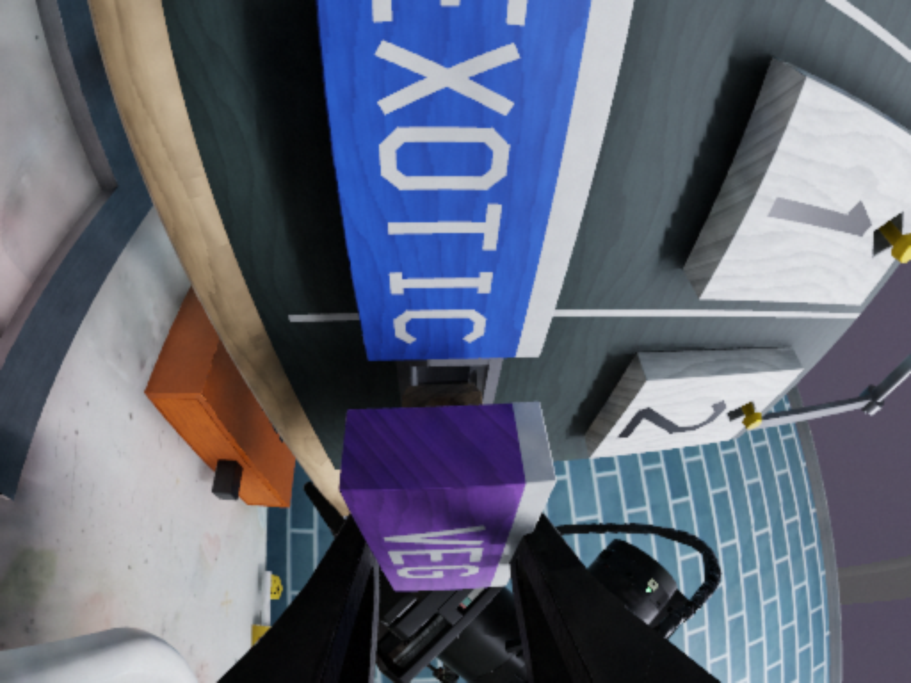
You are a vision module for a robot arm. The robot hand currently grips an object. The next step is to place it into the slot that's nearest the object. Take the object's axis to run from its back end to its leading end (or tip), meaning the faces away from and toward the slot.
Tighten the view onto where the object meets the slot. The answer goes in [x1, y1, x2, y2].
[270, 220, 670, 620]
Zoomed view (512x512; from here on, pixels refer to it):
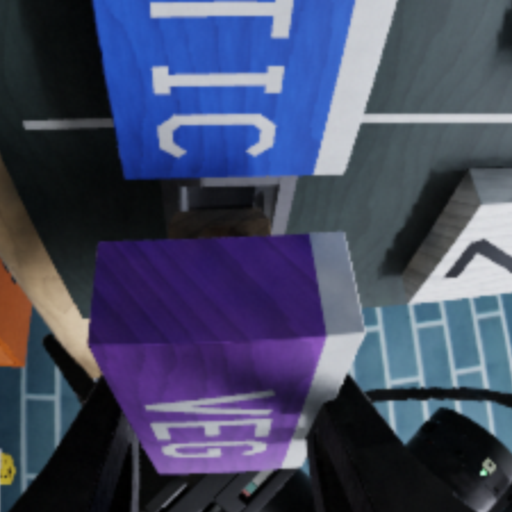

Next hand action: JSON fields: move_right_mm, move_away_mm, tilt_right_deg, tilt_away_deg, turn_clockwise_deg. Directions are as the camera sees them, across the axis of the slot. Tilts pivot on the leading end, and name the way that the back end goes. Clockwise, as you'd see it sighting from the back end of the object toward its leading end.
{"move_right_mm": 1.7, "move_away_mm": 10.8, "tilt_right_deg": 0, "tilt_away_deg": 7, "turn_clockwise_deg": 2}

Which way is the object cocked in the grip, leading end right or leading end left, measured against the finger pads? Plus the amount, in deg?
0°

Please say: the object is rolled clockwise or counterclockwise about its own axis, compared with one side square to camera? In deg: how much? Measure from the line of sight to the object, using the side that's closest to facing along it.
1° clockwise
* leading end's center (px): [220, 264]
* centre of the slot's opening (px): [226, 237]
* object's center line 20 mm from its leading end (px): [224, 350]
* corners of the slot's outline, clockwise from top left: [180, 188], [277, 186], [261, 274], [186, 276]
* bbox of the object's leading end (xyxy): [174, 205, 262, 309]
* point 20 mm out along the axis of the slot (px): [230, 315]
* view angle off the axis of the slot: 61°
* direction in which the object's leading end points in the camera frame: [-0.06, -0.71, 0.71]
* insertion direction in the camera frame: [-0.06, -0.79, 0.61]
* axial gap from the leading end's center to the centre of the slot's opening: 12.6 mm
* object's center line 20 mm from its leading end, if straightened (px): [225, 355]
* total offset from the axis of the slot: 10.9 mm
